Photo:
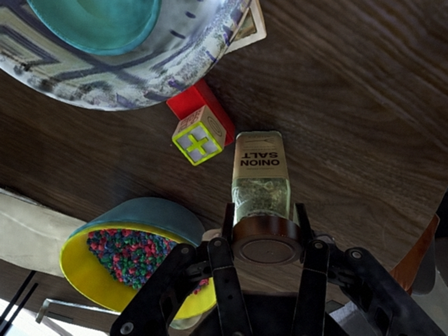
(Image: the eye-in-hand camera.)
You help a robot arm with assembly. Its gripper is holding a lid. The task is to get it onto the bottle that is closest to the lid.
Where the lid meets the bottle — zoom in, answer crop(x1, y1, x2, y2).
crop(220, 170, 330, 280)
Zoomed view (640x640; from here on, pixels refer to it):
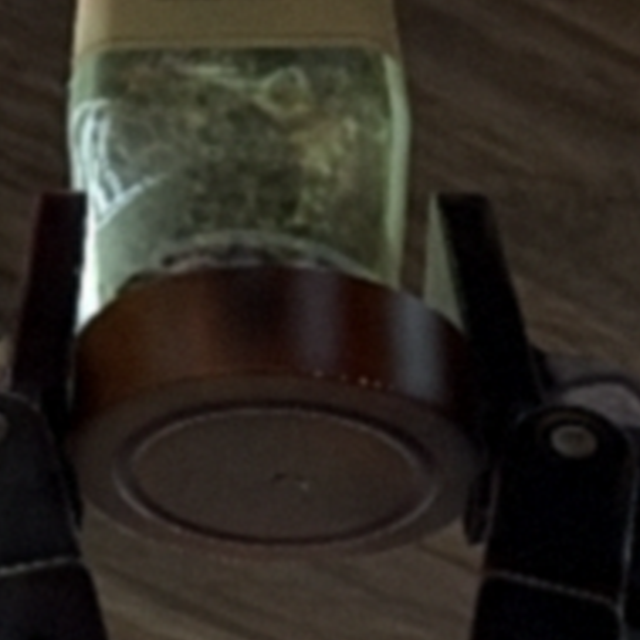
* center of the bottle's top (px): (241, 344)
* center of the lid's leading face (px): (270, 375)
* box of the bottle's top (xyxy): [83, 231, 405, 446]
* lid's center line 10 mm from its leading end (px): (272, 459)
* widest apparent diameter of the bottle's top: 323 px
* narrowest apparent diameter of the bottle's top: 215 px
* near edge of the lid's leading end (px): (266, 262)
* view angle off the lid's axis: 60.5°
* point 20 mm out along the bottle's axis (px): (246, 485)
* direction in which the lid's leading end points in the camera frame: [0.08, -0.73, 0.68]
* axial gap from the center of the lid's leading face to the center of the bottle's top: 11.3 mm
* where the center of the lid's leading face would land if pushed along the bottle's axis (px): (266, 299)
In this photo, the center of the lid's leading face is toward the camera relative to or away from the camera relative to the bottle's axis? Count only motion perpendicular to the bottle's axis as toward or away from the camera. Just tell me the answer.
toward
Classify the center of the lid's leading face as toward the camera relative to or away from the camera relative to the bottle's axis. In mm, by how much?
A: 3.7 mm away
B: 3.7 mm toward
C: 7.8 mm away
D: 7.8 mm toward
D
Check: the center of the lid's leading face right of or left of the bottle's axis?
right
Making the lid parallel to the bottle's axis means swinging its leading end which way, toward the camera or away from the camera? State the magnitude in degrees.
10.5° away
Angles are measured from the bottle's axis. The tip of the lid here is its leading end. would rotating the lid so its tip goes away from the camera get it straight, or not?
yes
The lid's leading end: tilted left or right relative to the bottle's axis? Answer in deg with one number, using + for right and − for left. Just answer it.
0.9
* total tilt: 10.5°
